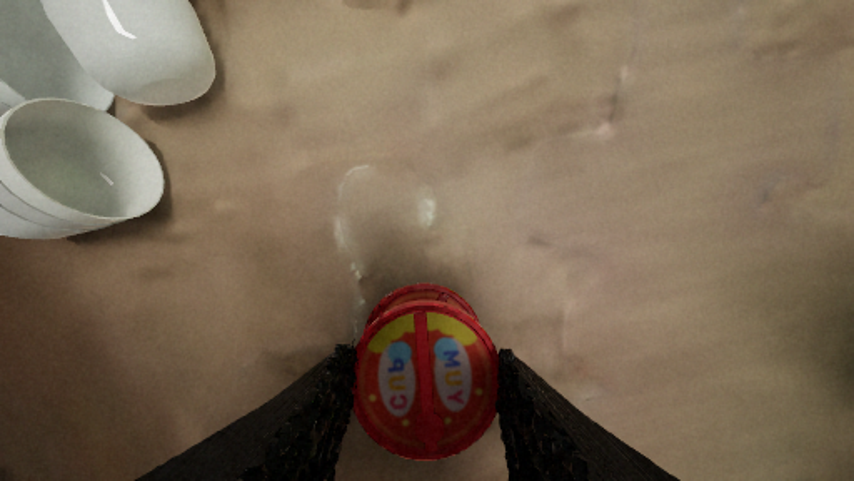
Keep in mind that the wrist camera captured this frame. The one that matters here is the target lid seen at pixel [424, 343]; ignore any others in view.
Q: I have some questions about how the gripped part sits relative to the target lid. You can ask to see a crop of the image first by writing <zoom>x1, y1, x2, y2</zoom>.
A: <zoom>310, 211, 580, 481</zoom>
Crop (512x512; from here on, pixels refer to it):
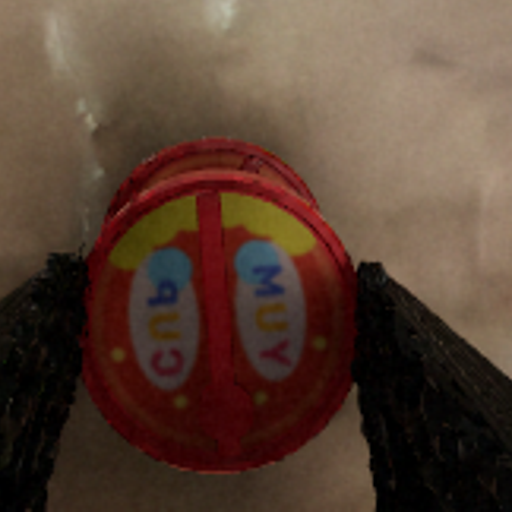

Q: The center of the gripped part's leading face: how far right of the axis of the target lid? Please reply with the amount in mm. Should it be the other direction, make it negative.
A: 0.6

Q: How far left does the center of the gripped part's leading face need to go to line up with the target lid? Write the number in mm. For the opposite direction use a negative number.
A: 0.6

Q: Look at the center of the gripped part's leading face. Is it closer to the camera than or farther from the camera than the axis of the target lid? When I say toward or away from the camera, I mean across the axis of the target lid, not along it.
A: Farther

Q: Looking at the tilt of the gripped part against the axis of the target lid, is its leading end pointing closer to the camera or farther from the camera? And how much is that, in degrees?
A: 1° farther

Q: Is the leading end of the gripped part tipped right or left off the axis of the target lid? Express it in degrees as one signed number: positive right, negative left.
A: 0

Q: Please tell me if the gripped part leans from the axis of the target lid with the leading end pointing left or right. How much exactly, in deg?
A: 0°
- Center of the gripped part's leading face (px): [218, 308]
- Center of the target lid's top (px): [216, 252]
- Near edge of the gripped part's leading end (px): [220, 168]
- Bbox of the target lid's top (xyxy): [103, 139, 328, 366]
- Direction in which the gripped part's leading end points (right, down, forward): [0.00, 0.04, 1.00]
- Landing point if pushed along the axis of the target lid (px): [218, 263]
